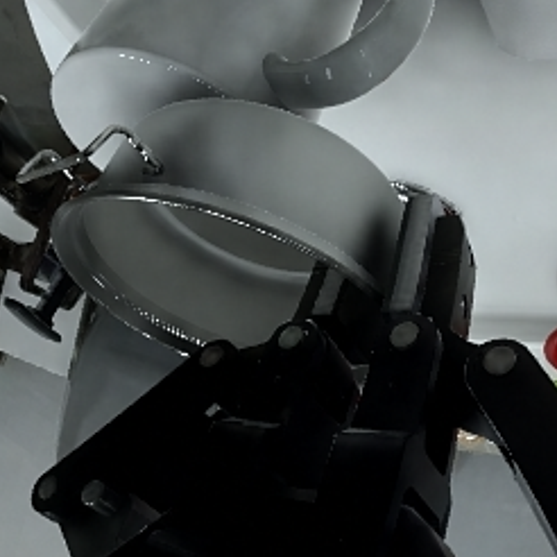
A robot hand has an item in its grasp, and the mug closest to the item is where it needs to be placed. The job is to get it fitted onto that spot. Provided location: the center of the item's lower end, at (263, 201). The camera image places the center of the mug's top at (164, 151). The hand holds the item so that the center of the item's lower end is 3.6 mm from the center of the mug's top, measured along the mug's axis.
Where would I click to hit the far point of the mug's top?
(150, 203)
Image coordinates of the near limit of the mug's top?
(186, 72)
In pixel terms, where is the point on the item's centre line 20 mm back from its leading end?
(242, 256)
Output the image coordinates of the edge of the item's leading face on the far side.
(228, 255)
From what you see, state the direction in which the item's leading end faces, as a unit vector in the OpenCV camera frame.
[0.27, -0.74, 0.62]
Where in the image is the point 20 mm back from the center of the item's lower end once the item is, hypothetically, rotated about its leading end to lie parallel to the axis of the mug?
(241, 259)
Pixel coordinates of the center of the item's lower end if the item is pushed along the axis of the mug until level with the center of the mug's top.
(267, 191)
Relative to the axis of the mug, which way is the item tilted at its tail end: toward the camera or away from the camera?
Toward
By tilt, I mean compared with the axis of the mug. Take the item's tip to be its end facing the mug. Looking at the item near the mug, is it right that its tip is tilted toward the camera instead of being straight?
No
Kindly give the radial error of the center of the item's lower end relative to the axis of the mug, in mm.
33.9
